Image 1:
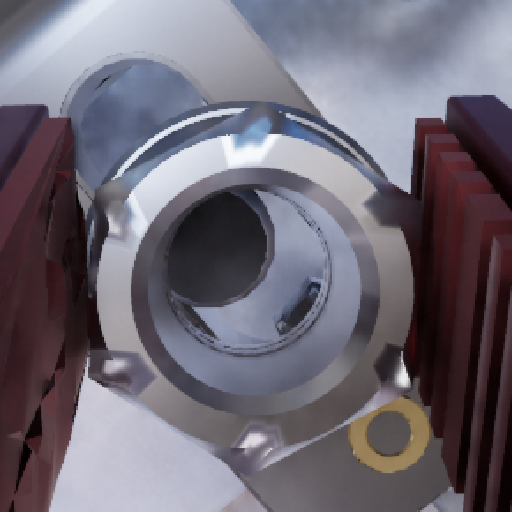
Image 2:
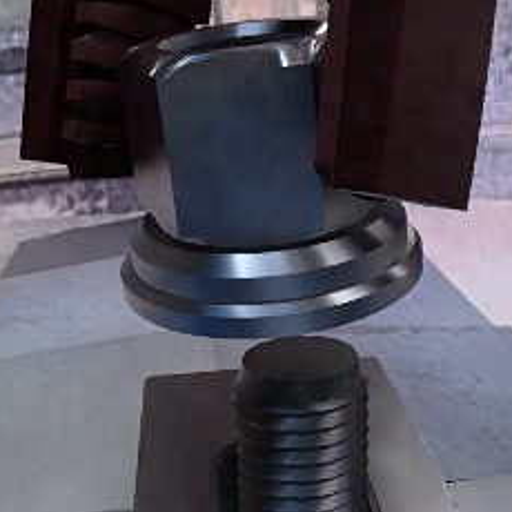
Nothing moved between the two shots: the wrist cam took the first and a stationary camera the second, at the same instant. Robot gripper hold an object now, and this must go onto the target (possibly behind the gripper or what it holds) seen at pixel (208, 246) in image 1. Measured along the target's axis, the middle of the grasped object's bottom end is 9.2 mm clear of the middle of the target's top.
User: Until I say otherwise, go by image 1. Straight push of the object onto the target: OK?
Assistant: Not yet. Swing the object's back end 6 degrees toward the bottom of the picture, pivoting on its leading end. Move the object 3.5 mm to the left. Then guide it straight on.
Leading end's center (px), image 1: [245, 267]
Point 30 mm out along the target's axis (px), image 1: [213, 304]
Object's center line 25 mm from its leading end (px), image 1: [255, 291]
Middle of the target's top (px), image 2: [299, 356]
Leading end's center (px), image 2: [272, 268]
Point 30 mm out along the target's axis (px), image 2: [282, 72]
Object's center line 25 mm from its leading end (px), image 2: [245, 33]
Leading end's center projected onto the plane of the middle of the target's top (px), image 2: [276, 348]
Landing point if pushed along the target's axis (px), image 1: [240, 253]
